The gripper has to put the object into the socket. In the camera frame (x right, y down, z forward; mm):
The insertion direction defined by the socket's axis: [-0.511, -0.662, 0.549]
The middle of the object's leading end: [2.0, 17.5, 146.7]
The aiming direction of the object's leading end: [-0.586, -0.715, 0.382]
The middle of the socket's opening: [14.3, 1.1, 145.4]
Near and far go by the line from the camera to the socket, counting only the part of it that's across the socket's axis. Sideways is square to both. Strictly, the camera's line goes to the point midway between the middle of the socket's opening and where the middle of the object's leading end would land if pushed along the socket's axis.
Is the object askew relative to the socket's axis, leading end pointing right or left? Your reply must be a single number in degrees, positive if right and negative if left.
-1.5
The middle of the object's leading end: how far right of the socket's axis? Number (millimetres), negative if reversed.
-19.8
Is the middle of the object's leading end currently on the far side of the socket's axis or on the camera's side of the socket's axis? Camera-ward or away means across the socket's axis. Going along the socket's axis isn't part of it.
far side
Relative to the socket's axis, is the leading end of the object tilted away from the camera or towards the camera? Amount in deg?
towards, 10.9°
